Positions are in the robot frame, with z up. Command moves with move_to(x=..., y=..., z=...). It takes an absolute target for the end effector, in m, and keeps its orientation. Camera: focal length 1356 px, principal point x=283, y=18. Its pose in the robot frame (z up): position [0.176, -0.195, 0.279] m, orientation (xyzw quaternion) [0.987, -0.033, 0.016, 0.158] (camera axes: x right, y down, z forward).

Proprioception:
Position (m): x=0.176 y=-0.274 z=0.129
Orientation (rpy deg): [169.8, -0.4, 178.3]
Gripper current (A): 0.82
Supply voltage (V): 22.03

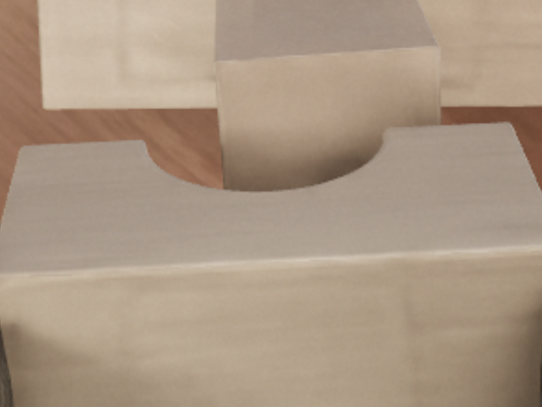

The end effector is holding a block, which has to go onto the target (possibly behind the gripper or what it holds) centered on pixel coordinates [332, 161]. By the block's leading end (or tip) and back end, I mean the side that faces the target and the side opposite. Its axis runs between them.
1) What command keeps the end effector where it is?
move_to(x=0.176, y=-0.274, z=0.129)
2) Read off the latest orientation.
[169.8, -0.4, 178.3]
